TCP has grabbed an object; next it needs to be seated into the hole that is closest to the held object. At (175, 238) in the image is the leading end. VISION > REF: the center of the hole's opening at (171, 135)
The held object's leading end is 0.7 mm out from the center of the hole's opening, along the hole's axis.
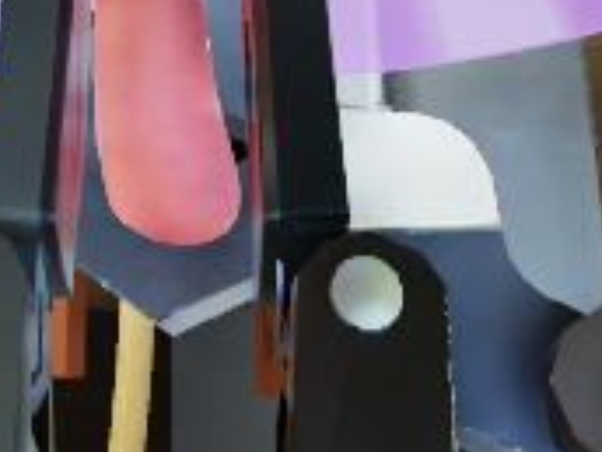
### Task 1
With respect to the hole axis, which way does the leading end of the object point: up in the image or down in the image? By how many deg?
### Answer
15° down
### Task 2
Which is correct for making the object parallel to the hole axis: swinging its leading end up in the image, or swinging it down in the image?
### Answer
Up
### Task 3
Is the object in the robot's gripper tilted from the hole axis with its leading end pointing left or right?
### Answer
Left
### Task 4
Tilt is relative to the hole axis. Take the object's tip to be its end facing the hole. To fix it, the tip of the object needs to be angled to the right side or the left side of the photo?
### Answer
It needs to be angled to the right side.
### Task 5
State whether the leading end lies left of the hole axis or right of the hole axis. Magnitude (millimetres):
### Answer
0 mm
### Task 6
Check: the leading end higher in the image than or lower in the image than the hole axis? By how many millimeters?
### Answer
16 mm lower
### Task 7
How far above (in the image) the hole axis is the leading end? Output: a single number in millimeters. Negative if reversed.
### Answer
-16
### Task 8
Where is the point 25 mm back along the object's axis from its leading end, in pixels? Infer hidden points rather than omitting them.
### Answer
(172, 167)
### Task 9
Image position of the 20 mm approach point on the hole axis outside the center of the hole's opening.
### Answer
(159, 107)
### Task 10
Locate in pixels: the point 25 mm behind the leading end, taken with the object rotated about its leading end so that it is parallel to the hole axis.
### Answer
(159, 214)
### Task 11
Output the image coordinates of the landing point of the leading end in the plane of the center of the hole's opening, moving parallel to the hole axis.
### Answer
(175, 238)
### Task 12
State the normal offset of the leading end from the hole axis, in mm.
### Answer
16
